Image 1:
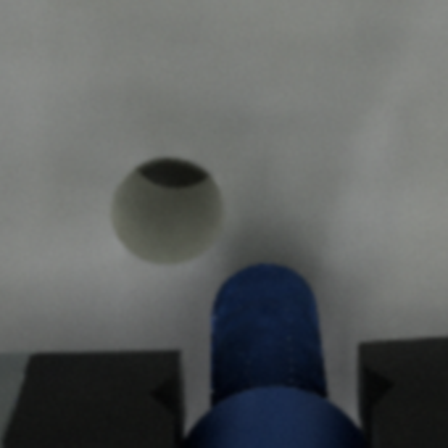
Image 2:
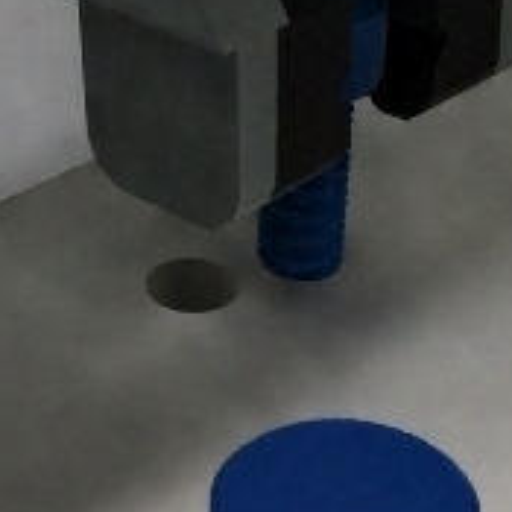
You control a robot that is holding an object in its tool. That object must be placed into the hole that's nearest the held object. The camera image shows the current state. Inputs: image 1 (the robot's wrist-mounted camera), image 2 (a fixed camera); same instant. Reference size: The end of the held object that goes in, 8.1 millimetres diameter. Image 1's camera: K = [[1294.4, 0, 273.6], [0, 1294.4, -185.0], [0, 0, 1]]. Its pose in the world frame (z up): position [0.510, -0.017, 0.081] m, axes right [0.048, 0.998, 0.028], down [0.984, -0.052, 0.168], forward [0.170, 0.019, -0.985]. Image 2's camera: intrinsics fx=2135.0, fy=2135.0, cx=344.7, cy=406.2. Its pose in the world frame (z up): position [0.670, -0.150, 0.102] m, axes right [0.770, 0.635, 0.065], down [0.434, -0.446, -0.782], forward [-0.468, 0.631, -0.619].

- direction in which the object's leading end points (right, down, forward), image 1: [-0.04, -0.16, 0.99]
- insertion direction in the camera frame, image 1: [-0.03, -0.17, 0.99]
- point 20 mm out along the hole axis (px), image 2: (197, 101)
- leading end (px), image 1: (264, 308)
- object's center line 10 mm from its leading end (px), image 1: (268, 383)
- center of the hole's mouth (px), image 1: (168, 212)
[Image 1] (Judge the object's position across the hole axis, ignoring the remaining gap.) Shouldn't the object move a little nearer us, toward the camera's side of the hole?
Yes
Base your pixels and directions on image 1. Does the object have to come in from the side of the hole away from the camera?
Yes
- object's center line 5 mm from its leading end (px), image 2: (302, 213)
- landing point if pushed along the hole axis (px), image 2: (297, 282)
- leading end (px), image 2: (299, 257)
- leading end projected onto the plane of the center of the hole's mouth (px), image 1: (263, 288)
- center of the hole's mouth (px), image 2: (192, 283)
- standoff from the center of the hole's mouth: 2.9 mm
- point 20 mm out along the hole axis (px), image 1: (152, 358)
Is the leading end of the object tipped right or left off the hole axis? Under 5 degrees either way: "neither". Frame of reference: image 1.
neither
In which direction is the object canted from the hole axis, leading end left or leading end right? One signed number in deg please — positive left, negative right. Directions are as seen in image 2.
0
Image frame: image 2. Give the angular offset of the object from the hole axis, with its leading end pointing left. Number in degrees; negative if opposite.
0
